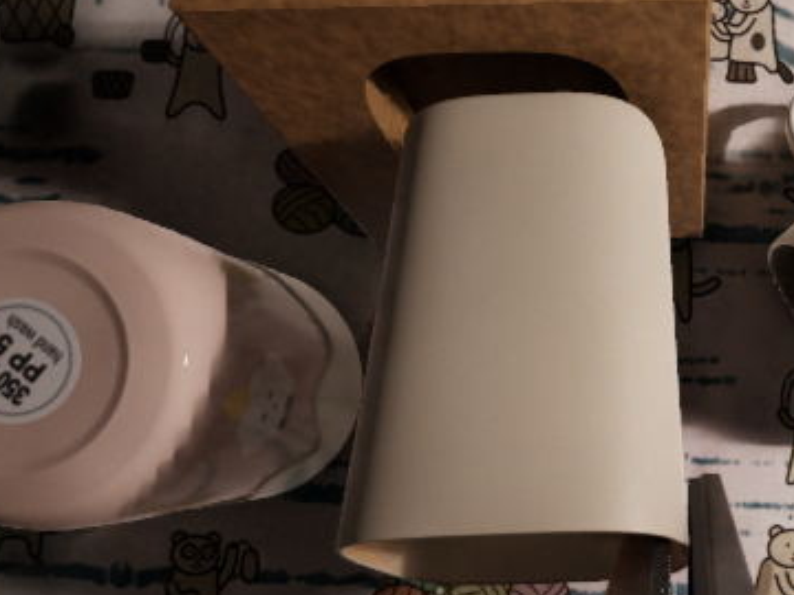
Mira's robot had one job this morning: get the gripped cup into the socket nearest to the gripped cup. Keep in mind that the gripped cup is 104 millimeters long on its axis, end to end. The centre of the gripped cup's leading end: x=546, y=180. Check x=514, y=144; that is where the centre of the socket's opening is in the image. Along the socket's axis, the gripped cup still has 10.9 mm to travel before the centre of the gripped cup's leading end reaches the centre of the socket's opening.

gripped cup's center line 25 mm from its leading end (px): x=543, y=257
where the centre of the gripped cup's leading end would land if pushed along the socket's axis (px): x=547, y=146
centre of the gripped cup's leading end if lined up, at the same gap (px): x=511, y=178
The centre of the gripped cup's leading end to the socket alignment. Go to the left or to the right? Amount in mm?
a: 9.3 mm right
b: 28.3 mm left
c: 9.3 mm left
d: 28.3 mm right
c
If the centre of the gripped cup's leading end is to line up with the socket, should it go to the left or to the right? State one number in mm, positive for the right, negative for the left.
-9.3
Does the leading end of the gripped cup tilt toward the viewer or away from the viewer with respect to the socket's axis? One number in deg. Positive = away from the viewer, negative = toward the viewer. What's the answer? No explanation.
5
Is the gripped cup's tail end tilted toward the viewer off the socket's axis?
yes
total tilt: 5°
